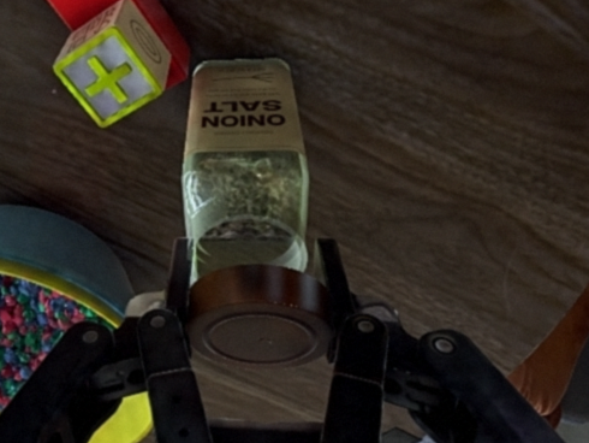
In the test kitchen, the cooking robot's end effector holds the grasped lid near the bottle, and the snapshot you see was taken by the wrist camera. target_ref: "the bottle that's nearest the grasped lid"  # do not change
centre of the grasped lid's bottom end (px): (258, 303)
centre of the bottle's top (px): (246, 259)
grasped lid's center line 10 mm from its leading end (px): (259, 333)
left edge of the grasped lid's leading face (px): (186, 302)
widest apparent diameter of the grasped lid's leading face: 146 px
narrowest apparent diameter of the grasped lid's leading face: 73 px
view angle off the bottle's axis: 46°
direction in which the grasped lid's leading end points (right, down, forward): [0.08, -0.73, 0.68]
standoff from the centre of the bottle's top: 11 mm
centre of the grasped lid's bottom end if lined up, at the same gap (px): (247, 286)
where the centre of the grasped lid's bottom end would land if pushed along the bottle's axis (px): (256, 276)
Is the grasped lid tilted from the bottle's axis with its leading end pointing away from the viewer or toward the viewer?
toward
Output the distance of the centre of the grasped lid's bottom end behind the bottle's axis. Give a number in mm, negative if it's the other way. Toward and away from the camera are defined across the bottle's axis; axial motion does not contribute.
8
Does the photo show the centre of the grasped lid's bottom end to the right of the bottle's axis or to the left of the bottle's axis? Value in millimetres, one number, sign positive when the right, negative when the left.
3
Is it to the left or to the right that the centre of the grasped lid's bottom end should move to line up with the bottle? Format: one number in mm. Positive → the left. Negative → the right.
3
